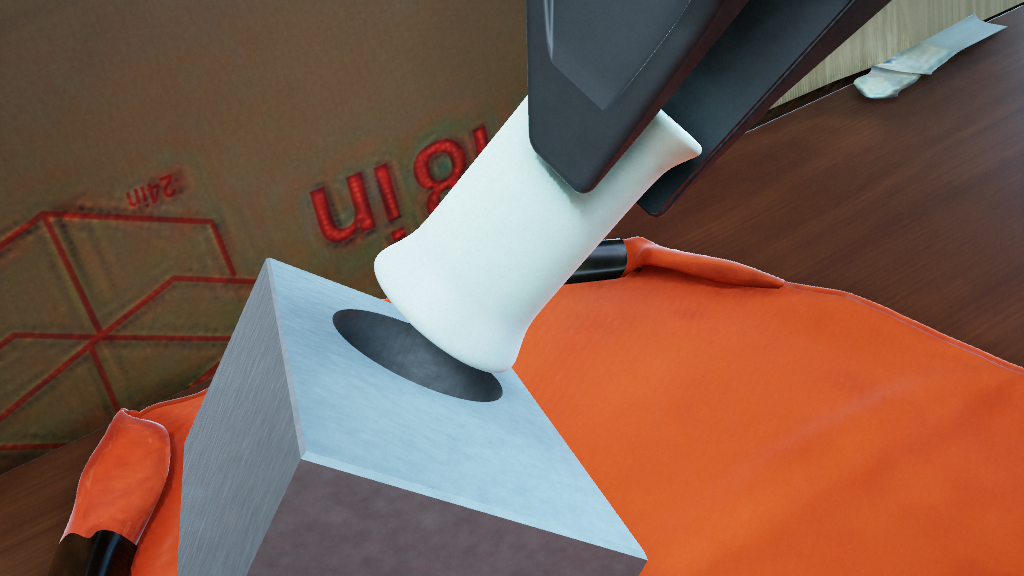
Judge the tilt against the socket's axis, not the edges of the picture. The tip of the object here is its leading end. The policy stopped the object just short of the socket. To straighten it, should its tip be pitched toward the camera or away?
Its tip should be pitched toward the camera.

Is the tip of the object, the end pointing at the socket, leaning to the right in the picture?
No

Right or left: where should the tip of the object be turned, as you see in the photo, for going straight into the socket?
right

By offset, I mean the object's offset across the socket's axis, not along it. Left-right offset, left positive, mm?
-0.6 mm

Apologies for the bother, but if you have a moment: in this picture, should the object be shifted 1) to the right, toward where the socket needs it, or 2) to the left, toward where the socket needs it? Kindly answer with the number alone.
2

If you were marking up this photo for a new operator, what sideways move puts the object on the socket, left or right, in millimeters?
Left, 0.6 mm
